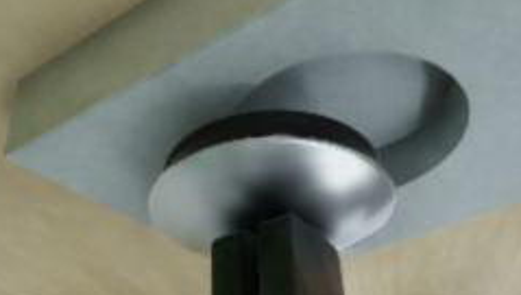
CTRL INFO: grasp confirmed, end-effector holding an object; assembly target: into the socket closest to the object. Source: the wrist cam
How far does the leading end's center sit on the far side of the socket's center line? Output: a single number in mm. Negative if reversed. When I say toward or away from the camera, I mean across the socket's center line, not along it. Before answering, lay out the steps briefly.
Leading end at (273, 178), socket at (348, 138)
Gap along the axis ≈ 9.5 mm
Pushed straight in, it lands at (271, 142)
Its miss has a component of 4.7 px towards the camera
Scale that way ≈ 2.65 px/mm
Offset = 4.7 / 2.65 = 1.8 mm
Final answer: -1.8
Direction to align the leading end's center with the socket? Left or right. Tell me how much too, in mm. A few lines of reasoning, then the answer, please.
Leading end at (273, 178), socket at (348, 138)
Gap along the axis ≈ 9.5 mm
Pushed straight in, it lands at (271, 142)
Its miss has a component of 77.1 px left
Scale that way ≈ 4.46 px/mm
Offset = 77.1 / 4.46 = 17.3 mm
Final answer: 17.3 mm right
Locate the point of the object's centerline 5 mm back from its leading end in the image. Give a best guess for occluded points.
(274, 198)
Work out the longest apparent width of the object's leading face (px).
217
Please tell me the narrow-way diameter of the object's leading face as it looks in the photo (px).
120
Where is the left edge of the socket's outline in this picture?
(228, 151)
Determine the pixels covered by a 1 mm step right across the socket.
4.4
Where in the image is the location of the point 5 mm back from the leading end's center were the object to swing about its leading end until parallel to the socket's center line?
(275, 198)
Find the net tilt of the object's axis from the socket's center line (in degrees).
1
